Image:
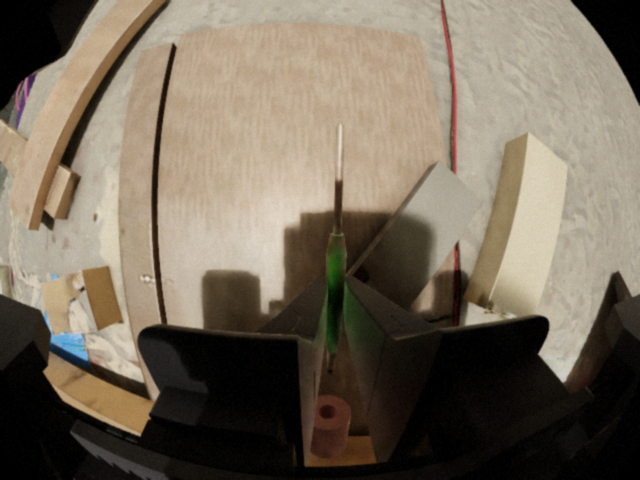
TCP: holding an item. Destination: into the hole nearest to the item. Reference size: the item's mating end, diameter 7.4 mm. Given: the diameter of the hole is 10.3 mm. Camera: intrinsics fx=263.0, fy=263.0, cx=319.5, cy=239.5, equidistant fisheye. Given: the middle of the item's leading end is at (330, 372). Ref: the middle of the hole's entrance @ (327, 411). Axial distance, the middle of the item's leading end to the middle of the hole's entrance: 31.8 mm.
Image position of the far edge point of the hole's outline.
(328, 404)
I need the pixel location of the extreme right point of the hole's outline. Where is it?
(336, 412)
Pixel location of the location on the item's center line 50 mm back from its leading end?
(335, 283)
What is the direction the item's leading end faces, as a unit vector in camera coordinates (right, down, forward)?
[-0.02, 0.96, 0.27]
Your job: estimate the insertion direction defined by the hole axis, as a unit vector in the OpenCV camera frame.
[-0.01, 0.95, 0.30]
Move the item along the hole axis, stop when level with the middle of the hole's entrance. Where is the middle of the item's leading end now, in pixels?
(328, 408)
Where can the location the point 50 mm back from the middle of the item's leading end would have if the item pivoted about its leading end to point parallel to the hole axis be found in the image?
(334, 284)
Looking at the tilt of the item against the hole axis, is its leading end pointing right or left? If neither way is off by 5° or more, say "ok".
ok
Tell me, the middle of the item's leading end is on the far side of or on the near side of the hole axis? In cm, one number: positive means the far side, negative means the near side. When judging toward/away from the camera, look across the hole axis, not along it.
0.24
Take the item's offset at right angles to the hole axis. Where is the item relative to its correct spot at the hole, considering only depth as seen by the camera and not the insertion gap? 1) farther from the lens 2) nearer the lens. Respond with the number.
1
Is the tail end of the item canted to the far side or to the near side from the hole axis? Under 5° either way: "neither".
neither
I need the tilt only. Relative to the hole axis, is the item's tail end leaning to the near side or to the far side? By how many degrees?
Far side, 1°
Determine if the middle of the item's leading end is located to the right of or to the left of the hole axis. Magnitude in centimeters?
Right, 0.04 cm
